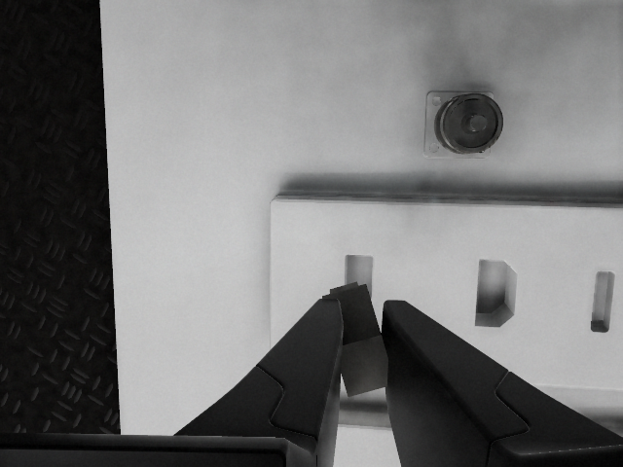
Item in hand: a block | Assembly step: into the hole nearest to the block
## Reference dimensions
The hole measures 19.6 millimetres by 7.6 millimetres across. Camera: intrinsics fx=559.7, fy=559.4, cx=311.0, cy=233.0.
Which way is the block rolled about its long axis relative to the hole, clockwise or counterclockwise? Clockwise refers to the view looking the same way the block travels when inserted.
Counterclockwise
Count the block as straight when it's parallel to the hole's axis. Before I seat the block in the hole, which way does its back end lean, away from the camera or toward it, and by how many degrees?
Toward the camera, by 2.4 degrees.
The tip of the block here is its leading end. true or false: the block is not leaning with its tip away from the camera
false
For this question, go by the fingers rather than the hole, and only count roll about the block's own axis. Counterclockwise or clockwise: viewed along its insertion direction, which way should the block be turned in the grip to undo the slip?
It should be turned clockwise in the grip.
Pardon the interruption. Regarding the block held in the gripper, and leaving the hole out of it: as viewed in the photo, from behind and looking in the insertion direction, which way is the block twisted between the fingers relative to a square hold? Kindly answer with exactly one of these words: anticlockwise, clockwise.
anticlockwise
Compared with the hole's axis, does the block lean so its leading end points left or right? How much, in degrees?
6.1 degrees left
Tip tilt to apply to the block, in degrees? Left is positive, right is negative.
-6.1°
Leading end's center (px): [354, 323]
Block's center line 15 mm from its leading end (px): [359, 346]
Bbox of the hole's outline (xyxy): [343, 254, 373, 323]
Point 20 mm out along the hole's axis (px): [355, 311]
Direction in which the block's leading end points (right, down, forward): [0.00, -0.14, 0.99]
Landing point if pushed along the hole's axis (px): [358, 289]
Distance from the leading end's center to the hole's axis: 0.2 mm
